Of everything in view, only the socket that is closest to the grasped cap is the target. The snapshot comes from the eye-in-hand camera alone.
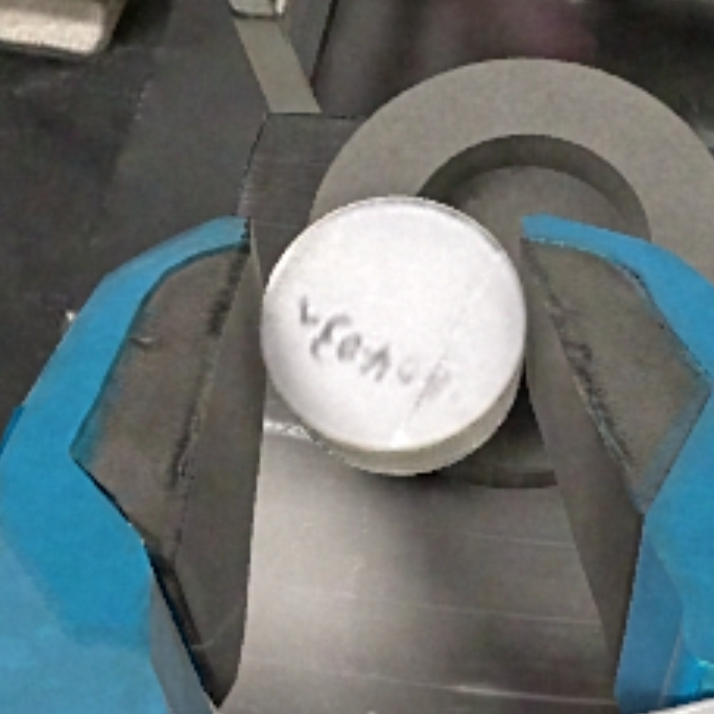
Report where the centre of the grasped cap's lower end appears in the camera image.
[401, 355]
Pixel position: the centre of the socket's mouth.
[527, 245]
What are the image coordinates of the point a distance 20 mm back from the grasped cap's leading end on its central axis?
[392, 325]
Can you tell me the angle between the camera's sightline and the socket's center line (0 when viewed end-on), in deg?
21 degrees
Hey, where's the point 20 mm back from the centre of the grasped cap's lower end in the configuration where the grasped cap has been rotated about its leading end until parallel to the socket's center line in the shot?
[390, 322]
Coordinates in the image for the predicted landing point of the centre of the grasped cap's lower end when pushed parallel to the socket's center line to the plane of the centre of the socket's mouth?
[403, 361]
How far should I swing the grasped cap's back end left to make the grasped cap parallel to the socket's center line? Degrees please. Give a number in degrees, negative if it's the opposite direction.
1
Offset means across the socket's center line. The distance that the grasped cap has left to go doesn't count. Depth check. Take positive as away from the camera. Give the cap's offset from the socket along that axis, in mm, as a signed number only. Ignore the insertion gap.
-20
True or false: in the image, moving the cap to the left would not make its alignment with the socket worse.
False
